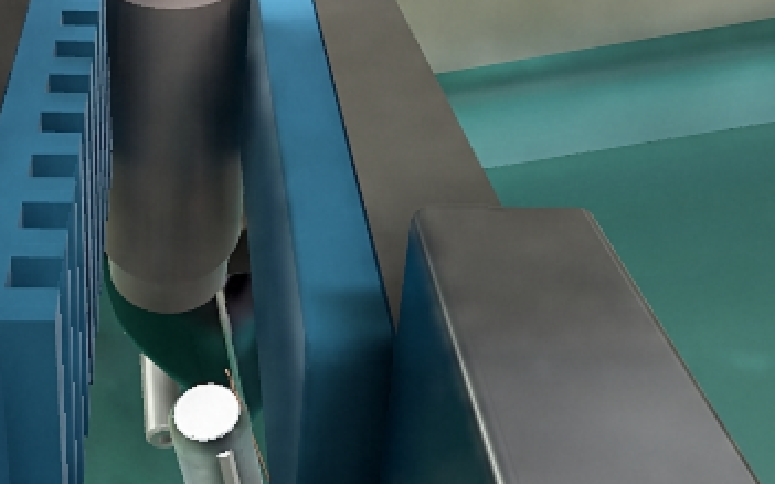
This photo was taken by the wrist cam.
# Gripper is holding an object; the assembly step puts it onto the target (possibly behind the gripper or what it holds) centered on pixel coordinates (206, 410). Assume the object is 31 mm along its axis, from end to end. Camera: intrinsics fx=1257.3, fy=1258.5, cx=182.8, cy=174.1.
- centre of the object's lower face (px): (168, 267)
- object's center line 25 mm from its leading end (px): (170, 17)
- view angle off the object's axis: 40 degrees
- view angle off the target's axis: 35 degrees
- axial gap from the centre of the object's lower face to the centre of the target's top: 20.7 mm
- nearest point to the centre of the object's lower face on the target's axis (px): (169, 264)
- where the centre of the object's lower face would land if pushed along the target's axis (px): (205, 413)
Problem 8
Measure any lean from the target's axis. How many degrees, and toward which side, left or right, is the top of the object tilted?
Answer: 9 degrees, right
